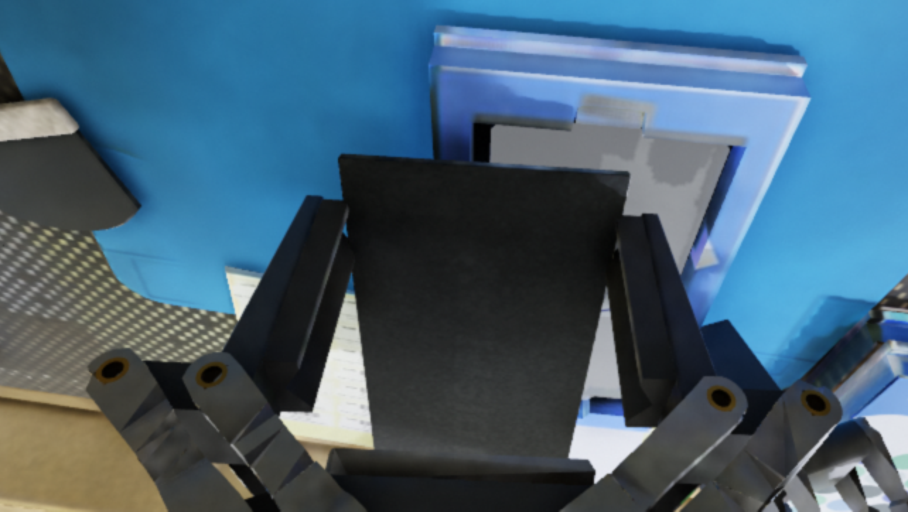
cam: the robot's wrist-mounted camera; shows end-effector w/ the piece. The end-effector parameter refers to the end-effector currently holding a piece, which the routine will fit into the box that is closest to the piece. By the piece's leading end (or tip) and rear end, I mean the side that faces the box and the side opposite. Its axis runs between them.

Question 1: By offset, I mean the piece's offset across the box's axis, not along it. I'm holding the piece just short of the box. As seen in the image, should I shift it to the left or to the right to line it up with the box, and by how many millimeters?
To the right, 34.1 mm

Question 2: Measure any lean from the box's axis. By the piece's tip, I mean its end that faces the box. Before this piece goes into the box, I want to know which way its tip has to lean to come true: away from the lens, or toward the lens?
Toward the lens

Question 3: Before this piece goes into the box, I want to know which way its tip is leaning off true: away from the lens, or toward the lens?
Away from the lens

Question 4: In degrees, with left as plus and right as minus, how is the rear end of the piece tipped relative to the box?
-3.7°
